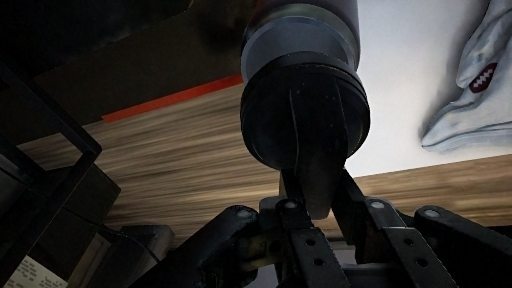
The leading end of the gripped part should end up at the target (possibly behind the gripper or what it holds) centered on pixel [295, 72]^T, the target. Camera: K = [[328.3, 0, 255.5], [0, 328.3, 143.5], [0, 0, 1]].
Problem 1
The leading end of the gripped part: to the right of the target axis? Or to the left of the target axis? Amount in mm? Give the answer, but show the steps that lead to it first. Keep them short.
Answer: Leading end at [300, 98], target at [295, 72]
Gap along the axis ≈ 20.4 mm
Pushed straight in, it lands at [302, 81]
Its miss has a component of 8.6 px to the right
Scale that way ≈ 1.46 px/mm
Offset = 8.6 / 1.46 = 5.9 mm
Answer: right, 5.9 mm

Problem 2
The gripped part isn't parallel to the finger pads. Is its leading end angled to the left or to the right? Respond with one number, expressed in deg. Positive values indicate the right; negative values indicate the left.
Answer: 0

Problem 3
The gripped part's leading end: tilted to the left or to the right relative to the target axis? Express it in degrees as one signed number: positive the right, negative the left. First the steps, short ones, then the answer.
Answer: Leading end at [300, 98]
50 mm back along its center line: [309, 156]
If it were straight, that would be at [291, 153]
The difference has a component of 18.4 px to the right
At about 1.85 px/mm, that's 18.4 / 1.85 = 9.9 mm
Its rear end leans asin(9.9 / 50) = 11° that way, so its leading end points to the left
Answer: -11

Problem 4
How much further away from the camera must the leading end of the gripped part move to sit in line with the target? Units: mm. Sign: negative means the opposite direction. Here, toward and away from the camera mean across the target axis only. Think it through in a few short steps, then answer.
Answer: Leading end at [300, 98], target at [295, 72]
Gap along the axis ≈ 20.4 mm
Pushed straight in, it lands at [302, 81]
Its miss has a component of 7.3 px further from the camera
Scale that way ≈ 1.25 px/mm
Offset = 7.3 / 1.25 = 5.8 mm
Answer: -5.8

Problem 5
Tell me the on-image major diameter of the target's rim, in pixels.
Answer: 104 px

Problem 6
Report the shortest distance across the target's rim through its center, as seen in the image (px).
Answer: 90 px

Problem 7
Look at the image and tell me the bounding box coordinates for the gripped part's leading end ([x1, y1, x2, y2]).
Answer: [246, 51, 354, 136]

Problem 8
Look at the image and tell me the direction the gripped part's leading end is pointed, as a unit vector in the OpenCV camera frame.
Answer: [-0.01, -0.73, 0.68]

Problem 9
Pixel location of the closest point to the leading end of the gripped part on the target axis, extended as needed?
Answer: [292, 89]

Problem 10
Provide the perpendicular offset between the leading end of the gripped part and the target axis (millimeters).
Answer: 8.3 mm

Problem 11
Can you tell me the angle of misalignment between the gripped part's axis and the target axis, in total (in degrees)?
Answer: 12°
